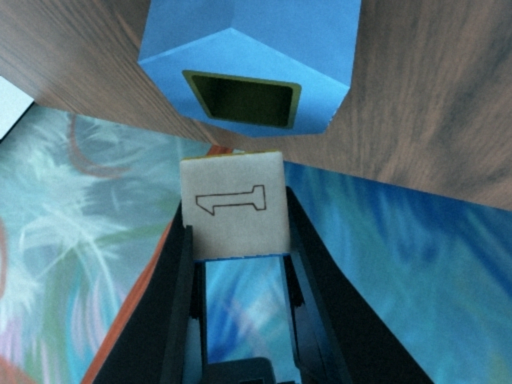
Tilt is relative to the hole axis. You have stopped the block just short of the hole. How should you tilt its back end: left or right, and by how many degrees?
Left, 14°
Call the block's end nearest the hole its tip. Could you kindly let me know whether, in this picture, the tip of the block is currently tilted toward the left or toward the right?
The tip is tilted toward the left.
